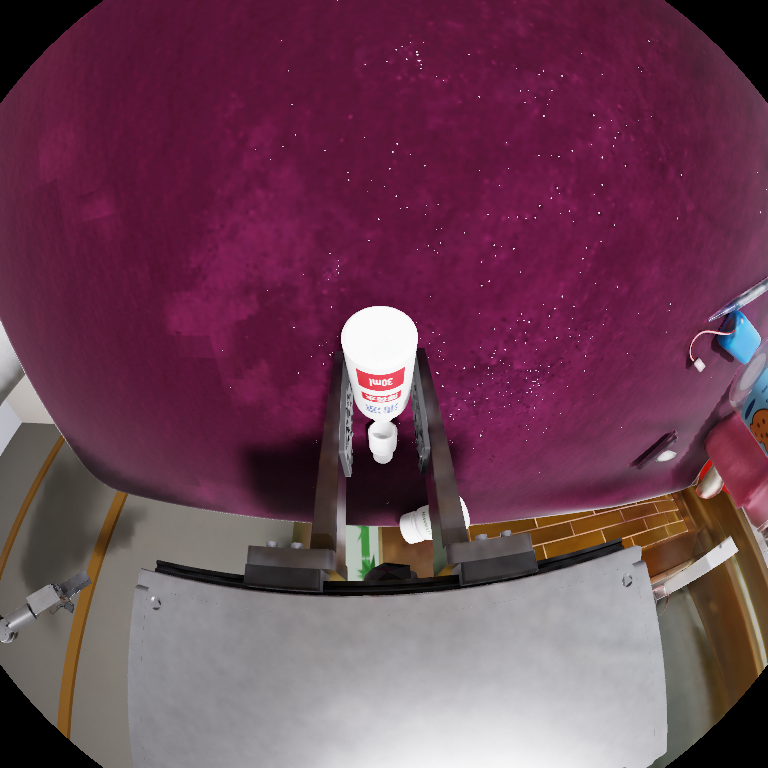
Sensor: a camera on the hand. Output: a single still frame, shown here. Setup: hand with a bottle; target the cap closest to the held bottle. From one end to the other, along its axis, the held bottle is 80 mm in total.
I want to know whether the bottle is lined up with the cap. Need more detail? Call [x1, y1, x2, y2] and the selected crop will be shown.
[300, 290, 480, 470]
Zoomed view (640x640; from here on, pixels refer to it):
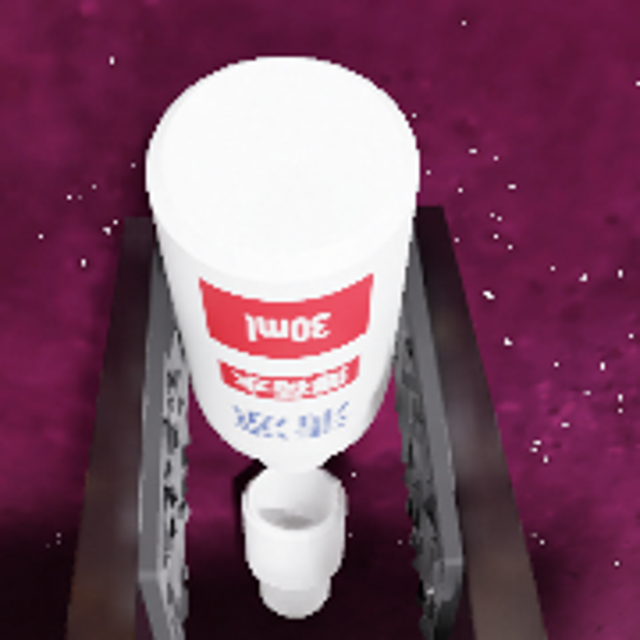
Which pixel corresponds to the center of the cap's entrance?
(294, 497)
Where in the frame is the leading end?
(293, 433)
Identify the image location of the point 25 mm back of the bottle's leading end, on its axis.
(290, 370)
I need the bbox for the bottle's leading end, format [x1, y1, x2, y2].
[249, 392, 337, 474]
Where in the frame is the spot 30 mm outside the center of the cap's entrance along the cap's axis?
(293, 372)
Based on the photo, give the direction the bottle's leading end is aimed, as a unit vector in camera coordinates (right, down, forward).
[0.01, 0.44, 0.90]
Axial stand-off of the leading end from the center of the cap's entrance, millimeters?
19.8 mm
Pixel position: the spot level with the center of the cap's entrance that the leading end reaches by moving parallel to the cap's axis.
(293, 511)
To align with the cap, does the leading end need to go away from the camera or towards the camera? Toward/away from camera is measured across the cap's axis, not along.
Away
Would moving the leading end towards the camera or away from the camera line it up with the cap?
Away
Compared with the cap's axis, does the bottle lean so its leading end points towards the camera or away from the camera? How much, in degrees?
24 degrees away
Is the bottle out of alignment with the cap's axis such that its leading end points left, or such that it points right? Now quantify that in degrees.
1 degree right
